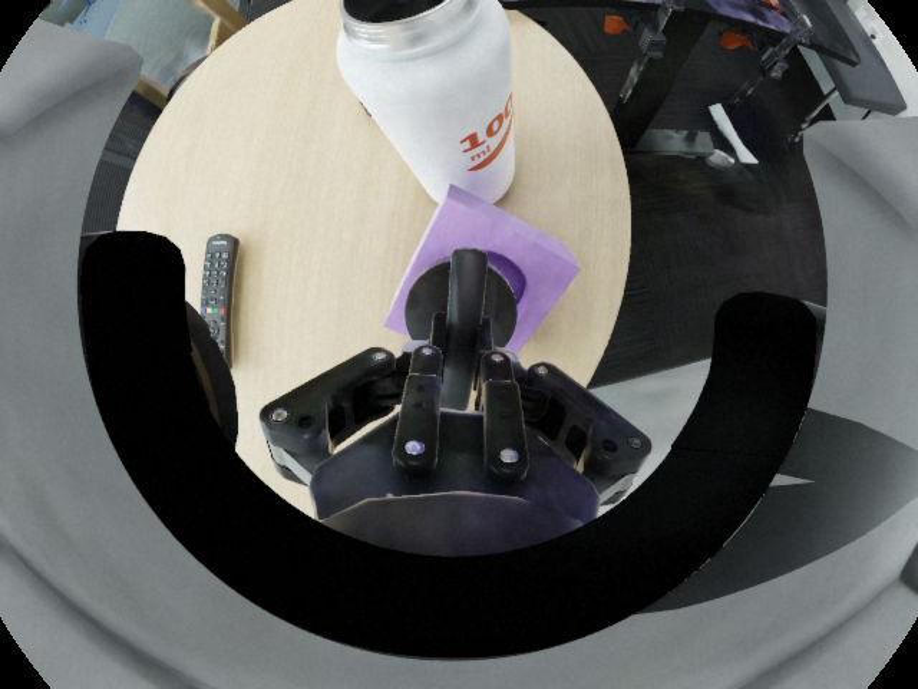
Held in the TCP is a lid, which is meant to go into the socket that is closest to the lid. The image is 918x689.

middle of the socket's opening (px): (478,297)
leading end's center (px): (461,305)
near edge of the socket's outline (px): (478,249)
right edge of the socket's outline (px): (528,298)
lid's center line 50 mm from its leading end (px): (460,335)
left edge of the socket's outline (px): (426,297)
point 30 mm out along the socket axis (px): (478,321)
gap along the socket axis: 13.6 mm
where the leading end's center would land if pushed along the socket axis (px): (461,295)
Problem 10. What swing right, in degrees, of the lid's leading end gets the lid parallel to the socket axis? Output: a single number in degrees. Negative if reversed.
1
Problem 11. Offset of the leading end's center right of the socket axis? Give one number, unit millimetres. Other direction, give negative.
-11.2
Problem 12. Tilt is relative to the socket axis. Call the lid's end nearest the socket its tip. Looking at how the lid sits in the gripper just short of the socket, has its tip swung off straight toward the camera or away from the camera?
Its tip has swung 13° away from the camera.
